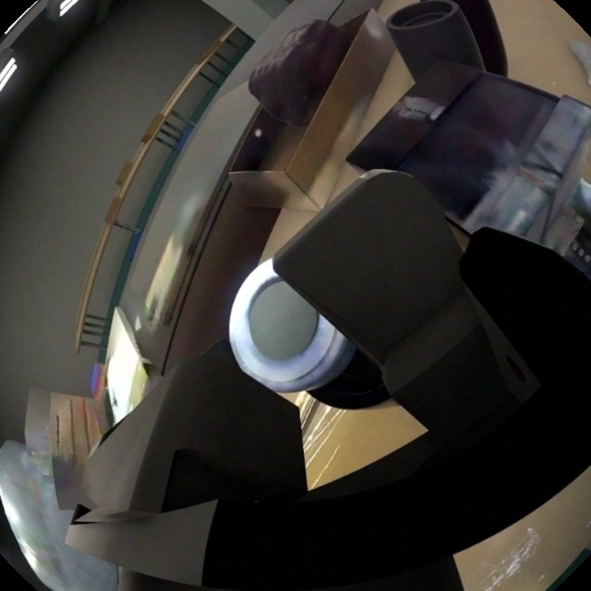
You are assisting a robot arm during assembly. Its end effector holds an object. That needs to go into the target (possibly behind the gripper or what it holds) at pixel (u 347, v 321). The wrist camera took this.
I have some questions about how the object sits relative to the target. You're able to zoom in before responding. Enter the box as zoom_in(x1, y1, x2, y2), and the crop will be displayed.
zoom_in(150, 140, 500, 490)
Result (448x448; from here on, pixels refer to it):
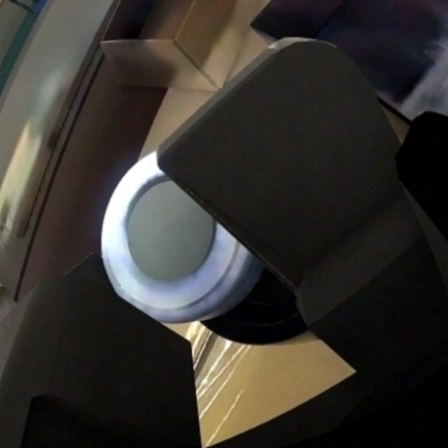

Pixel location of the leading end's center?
(189, 236)

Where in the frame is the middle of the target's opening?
(252, 232)

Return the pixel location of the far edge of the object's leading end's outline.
(128, 215)

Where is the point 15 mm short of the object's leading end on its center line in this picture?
(165, 229)

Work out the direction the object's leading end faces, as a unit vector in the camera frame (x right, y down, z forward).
[0.51, 0.23, 0.83]

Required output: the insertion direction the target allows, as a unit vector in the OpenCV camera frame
[0.64, 0.25, 0.73]

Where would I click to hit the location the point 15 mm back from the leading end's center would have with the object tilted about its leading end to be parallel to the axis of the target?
(159, 228)

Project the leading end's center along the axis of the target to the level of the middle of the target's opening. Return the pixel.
(199, 238)

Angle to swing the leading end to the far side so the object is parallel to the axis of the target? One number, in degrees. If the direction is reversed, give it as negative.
-10

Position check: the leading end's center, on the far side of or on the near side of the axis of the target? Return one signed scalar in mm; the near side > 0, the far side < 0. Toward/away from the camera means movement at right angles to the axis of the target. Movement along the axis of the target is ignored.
-20.8
